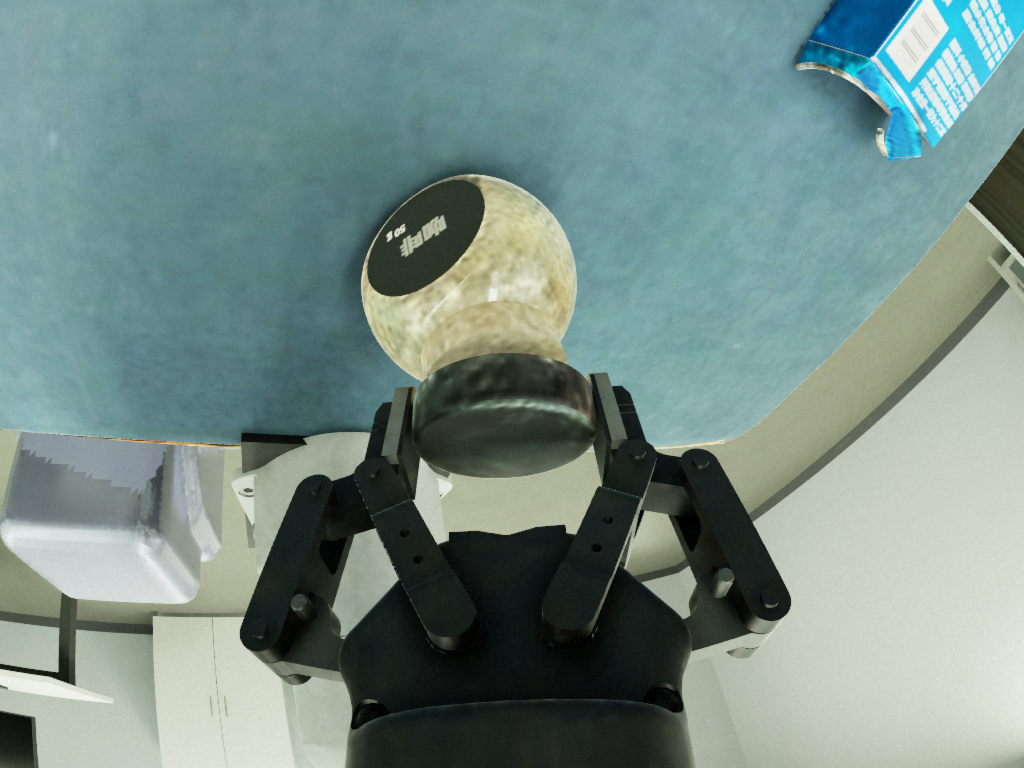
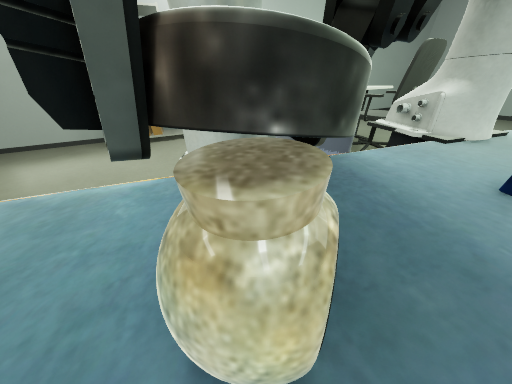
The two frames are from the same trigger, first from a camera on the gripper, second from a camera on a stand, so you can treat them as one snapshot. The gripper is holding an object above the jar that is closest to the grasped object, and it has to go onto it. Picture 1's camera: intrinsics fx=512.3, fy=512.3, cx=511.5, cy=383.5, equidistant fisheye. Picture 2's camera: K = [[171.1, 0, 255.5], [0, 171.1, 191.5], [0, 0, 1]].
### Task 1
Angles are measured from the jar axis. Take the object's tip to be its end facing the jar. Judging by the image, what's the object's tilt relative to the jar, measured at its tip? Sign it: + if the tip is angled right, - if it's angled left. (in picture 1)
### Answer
11.4°

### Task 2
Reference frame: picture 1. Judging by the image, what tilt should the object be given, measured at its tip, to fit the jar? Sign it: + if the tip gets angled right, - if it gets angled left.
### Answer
-11.4°

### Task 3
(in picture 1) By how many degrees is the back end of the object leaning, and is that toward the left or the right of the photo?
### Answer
11.4°, toward the left.

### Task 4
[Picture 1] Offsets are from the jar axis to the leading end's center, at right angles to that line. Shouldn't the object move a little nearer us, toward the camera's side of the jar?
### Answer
Yes

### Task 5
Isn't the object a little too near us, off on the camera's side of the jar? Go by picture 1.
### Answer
No

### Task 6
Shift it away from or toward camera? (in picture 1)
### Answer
Toward

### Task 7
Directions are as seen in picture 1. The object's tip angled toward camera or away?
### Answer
toward

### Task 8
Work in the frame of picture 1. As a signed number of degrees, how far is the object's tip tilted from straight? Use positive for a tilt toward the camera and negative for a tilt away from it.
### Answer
+3.1°

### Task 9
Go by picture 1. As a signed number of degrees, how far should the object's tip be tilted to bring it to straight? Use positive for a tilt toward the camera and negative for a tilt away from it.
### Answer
-3.1°
